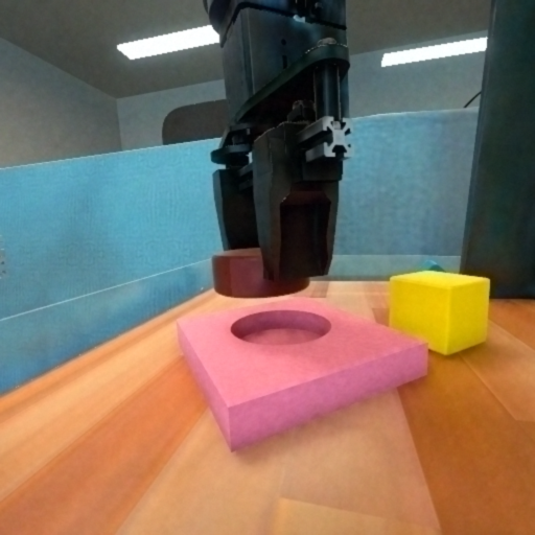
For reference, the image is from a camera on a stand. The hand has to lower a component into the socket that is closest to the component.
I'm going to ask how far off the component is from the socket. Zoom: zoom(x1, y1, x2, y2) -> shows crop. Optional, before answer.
zoom(160, 190, 380, 410)
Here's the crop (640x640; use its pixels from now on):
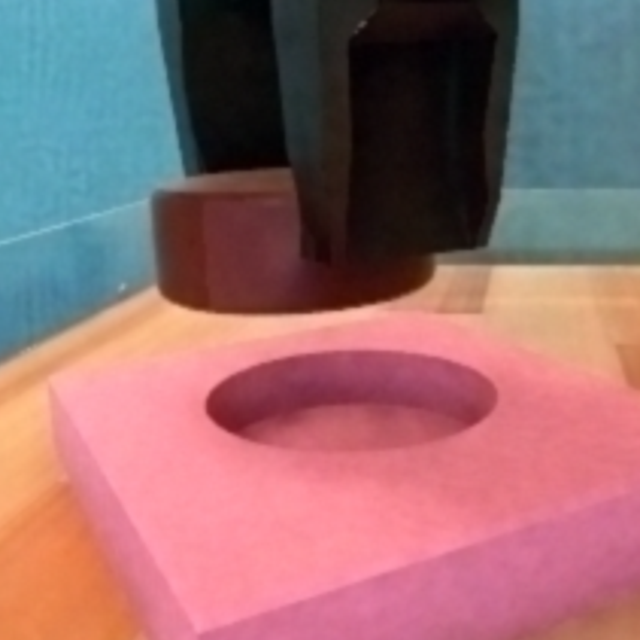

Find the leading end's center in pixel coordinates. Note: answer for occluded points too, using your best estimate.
(297,285)

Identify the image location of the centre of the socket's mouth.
(350,392)

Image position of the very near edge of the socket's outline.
(358,452)

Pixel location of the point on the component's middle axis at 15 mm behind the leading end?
(291,187)

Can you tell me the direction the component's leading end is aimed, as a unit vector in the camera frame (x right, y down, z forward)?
[0.06, 0.99, 0.14]

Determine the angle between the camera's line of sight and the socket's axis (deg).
70°

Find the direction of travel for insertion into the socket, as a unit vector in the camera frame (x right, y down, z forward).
[0.05, 0.99, 0.15]

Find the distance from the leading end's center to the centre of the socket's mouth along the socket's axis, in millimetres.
16.3 mm

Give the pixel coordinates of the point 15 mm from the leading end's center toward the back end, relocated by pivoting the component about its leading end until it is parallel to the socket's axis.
(292,187)

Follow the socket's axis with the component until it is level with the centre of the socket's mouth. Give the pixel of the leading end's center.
(302,387)

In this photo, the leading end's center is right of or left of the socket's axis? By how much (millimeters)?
left, 7.4 mm

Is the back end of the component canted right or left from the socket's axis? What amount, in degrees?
left, 1°

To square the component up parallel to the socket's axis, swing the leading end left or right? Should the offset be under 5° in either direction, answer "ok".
ok

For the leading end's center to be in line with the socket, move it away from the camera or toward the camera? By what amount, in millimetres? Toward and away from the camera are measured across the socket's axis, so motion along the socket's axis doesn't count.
toward, 3.1 mm

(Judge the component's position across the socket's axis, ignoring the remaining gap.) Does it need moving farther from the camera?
No.
